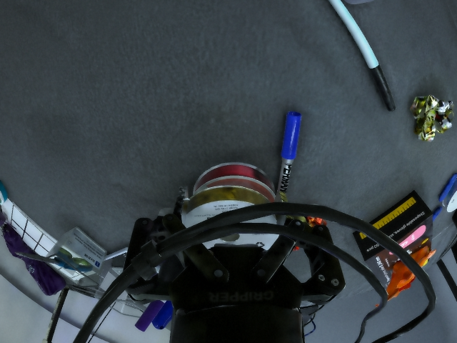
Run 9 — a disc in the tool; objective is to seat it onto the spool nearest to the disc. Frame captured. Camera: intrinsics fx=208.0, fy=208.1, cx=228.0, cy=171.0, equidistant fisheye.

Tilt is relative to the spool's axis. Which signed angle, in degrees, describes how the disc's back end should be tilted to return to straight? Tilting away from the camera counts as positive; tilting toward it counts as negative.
-2°
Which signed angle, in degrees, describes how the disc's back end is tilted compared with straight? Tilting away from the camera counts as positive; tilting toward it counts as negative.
+2°
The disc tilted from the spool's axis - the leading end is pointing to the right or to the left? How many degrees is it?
1 deg left
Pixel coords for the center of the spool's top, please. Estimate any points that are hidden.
(233, 212)
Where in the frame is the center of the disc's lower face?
(228, 220)
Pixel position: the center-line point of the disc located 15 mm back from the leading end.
(228, 231)
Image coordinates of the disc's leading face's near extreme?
(228, 184)
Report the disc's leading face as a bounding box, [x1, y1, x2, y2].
[181, 184, 275, 246]
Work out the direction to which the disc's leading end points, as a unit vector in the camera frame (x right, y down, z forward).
[0.01, -0.59, 0.80]
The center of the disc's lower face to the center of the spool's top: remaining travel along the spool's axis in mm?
13.2 mm
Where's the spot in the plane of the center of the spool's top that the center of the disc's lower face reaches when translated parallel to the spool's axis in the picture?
(228, 211)
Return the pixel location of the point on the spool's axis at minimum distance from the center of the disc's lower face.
(233, 221)
